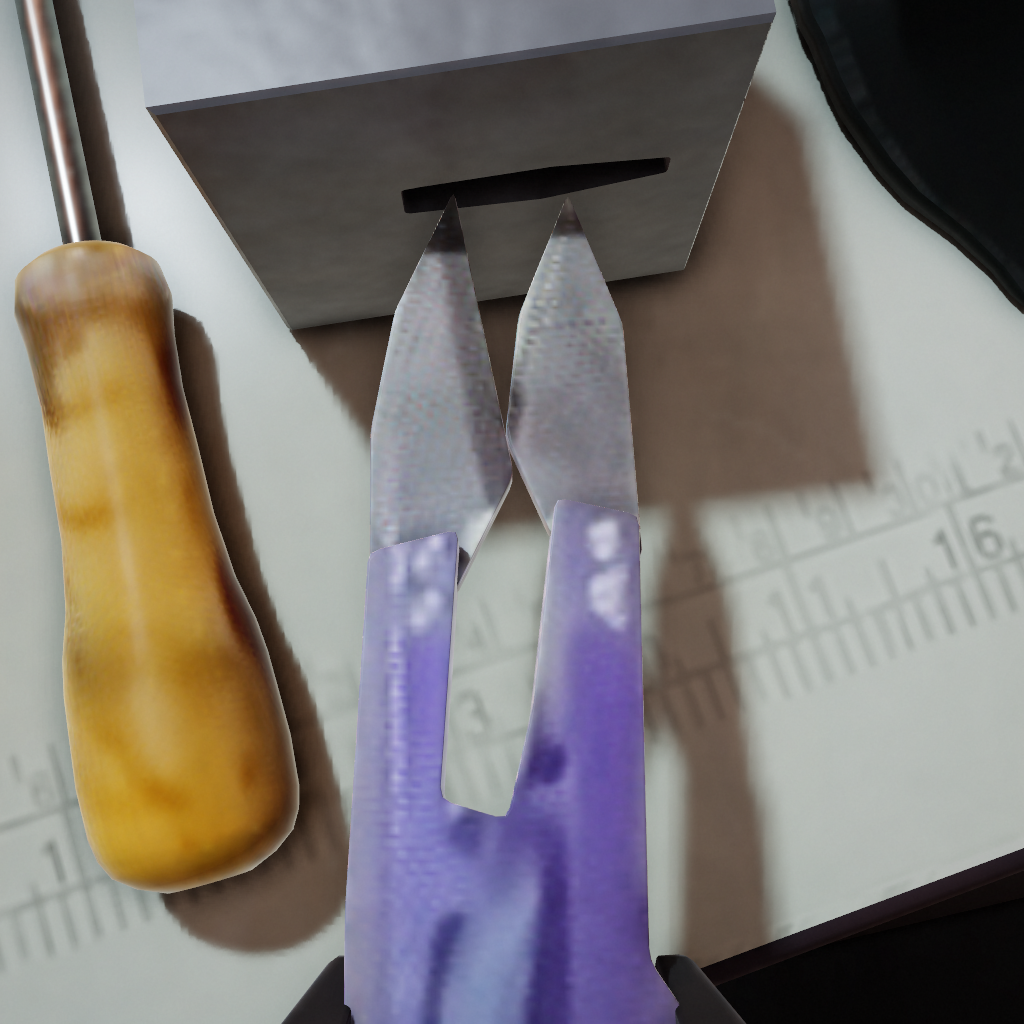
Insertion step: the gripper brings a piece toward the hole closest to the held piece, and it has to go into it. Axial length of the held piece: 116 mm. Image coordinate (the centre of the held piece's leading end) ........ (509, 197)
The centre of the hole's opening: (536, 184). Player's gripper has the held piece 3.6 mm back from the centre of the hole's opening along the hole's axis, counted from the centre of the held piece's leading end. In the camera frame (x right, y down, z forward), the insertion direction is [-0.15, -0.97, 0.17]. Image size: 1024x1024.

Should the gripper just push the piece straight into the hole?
Not yet. Swing the piece's back end 9 degrees right and 10 degrees away from the camera, pivoting on its leading end. Move the piece 3 mm right and 6 mm away from the camera. Then slide it straight in.
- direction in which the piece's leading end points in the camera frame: [0.02, -0.95, 0.32]
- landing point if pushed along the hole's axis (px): (504, 166)
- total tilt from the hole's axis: 13 degrees
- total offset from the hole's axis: 7 mm
